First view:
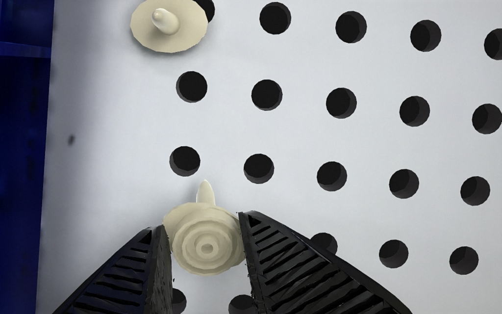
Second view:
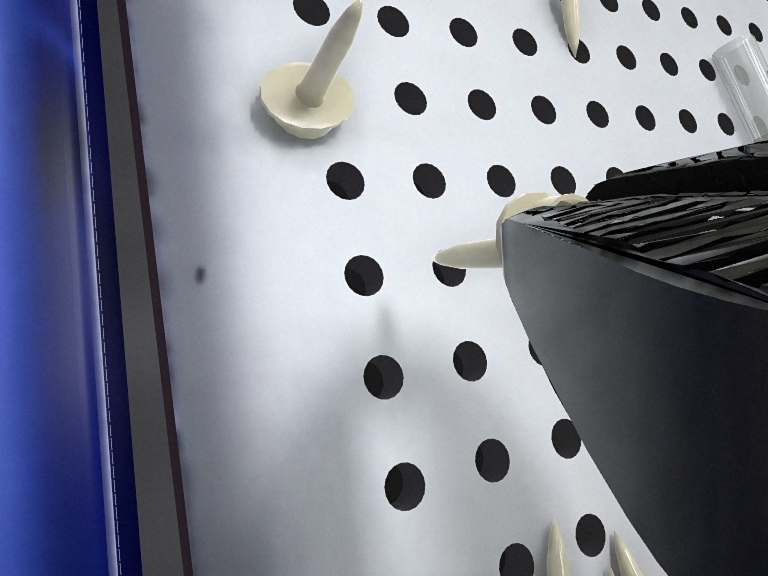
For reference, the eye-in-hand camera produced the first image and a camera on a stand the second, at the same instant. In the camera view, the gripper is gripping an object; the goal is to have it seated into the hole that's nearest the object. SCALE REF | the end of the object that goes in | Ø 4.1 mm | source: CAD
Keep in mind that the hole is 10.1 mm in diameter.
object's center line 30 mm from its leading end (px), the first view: (206, 230)
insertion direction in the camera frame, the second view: [-0.42, 0.25, 0.87]
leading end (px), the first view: (204, 178)
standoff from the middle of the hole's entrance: 17.3 mm
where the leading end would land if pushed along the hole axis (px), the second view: (393, 280)
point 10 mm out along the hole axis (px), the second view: (381, 263)
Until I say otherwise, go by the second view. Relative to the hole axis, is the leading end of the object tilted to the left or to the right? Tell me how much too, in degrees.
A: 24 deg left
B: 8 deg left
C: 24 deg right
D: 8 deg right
B
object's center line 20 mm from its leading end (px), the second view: (493, 253)
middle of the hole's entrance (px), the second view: (364, 275)
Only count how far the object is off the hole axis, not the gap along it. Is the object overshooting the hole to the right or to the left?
right
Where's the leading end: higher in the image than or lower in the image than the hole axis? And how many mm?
lower, 0.2 mm
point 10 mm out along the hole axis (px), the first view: (182, 166)
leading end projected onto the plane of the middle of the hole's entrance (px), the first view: (207, 169)
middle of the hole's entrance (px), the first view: (184, 161)
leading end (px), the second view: (428, 258)
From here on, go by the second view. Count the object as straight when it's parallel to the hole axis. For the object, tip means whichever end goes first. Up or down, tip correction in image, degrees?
Down 14°
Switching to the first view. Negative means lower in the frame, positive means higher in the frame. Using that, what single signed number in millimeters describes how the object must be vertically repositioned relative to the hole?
+2.6 mm
